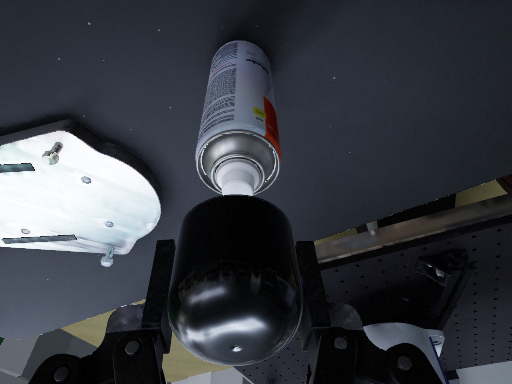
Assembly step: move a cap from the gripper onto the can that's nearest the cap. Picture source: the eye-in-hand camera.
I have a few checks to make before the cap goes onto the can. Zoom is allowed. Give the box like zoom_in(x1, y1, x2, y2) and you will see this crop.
zoom_in(90, 114, 360, 384)
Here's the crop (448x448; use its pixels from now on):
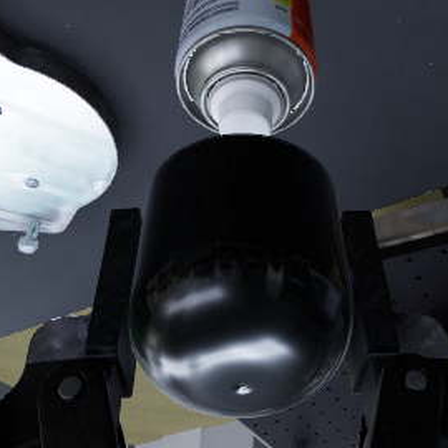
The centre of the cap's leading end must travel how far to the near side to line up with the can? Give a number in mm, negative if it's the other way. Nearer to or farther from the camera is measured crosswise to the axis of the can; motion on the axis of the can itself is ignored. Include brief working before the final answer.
Leading end at (242, 209), can at (245, 131)
Gap along the axis ≈ 37.8 mm
Pushed straight on, it lands at (244, 118)
Its miss has a component of 12.6 px to the near side
Scale that way ≈ 2.26 px/mm
Offset = 12.6 / 2.26 = 5.6 mm
Final answer: -5.6
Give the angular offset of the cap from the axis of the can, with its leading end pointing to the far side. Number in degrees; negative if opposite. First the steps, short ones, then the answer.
Leading end at (242, 209)
50 mm back along its center line: (242, 377)
If it were straight, that would be at (237, 390)
The difference has a component of 11.4 px to the near side
At about 2.1 px/mm, that's 11.4 / 2.1 = 5.4 mm
Its tail end leans asin(5.4 / 50) = 6° that way, so its leading end points to the far side
Final answer: 6
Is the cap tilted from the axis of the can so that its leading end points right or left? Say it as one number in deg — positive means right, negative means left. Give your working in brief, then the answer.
Leading end at (242, 209)
50 mm back along its center line: (242, 377)
If it were straight, that would be at (237, 390)
The difference has a component of 4.2 px right
At about 4.75 px/mm, that's 4.2 / 4.75 = 0.9 mm
Its tail end leans asin(0.9 / 50) = 1° that way, so its leading end points left
Final answer: -1
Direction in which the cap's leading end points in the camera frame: [-0.05, -0.59, 0.81]
